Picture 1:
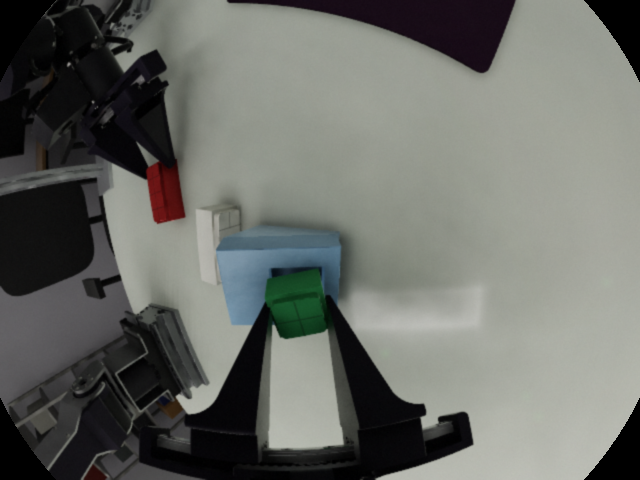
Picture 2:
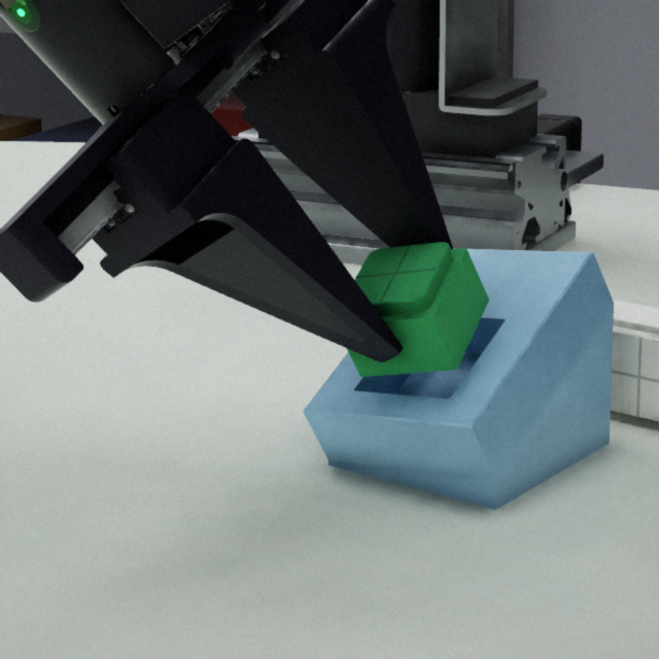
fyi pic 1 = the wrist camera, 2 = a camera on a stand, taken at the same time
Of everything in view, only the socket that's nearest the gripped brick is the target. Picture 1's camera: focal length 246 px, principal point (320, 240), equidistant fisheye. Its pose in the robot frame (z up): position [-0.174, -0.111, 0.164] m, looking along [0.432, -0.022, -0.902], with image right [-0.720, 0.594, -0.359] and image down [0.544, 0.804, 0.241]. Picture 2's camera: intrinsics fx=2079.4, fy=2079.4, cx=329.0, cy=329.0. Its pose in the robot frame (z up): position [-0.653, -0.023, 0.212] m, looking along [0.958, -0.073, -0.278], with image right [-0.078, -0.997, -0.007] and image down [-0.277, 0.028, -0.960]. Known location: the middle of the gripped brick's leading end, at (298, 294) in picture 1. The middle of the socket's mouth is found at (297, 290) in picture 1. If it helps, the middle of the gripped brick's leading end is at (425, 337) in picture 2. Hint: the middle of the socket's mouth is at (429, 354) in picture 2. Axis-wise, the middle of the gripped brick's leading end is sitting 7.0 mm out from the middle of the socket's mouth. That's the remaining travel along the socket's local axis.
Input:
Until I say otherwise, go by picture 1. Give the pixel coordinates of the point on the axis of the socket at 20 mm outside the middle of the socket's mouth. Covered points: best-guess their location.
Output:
(298, 310)
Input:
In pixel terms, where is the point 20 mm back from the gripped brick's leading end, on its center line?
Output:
(299, 315)
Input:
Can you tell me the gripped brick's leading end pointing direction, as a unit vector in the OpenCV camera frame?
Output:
[-0.10, -0.39, 0.92]
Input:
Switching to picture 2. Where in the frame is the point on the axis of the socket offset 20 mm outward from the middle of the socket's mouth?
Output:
(404, 302)
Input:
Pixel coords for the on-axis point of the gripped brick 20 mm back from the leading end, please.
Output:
(400, 284)
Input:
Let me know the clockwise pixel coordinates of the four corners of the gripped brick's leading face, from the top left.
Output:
(394, 307), (490, 298), (457, 370), (359, 377)
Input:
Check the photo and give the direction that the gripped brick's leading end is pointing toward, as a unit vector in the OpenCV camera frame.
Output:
[0.38, 0.76, 0.52]
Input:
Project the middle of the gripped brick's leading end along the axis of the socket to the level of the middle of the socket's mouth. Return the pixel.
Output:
(433, 356)
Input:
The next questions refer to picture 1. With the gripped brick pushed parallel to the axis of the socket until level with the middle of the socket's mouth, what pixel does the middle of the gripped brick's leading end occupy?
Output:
(297, 288)
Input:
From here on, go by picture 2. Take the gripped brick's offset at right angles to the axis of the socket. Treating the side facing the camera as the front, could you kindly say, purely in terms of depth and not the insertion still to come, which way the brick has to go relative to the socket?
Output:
Toward the back
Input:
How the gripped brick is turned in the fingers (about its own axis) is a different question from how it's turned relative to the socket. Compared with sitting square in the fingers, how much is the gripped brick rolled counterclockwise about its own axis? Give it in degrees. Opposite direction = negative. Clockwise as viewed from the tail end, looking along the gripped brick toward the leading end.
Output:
+13
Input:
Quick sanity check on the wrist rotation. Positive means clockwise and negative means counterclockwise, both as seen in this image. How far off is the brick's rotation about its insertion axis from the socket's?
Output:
-11°
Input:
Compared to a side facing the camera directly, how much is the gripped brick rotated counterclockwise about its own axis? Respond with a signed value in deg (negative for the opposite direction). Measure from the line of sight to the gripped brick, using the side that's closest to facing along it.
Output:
-34
